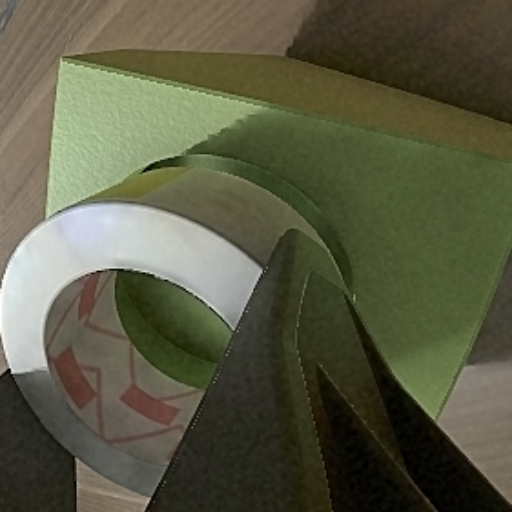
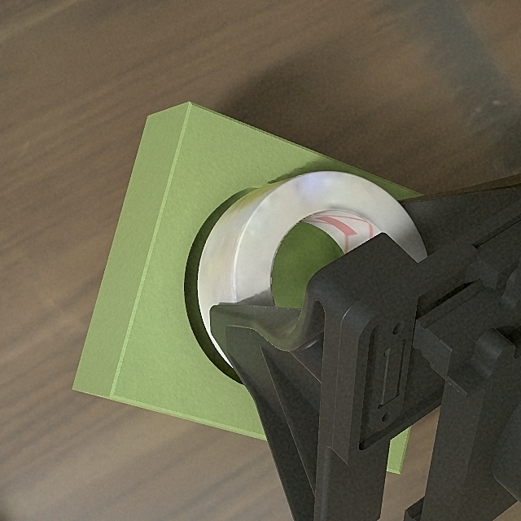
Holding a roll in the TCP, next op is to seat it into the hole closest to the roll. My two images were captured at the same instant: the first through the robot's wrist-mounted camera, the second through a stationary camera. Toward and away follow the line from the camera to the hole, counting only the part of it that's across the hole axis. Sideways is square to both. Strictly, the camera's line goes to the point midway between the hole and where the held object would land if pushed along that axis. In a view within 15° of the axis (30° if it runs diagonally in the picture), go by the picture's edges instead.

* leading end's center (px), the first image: x=199, y=312
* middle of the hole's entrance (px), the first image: x=211, y=291
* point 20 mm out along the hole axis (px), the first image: x=183, y=334
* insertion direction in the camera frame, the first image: [0.25, -0.17, 0.95]
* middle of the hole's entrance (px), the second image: x=278, y=287
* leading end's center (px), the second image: x=294, y=287
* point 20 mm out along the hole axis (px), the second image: x=309, y=286
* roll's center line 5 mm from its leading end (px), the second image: x=301, y=286
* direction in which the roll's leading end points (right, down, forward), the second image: [-0.42, 0.07, 0.90]
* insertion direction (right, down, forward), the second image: [-0.47, 0.03, 0.88]
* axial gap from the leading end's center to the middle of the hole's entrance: 10 mm
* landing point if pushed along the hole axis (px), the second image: x=279, y=287
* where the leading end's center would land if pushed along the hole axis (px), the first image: x=212, y=292
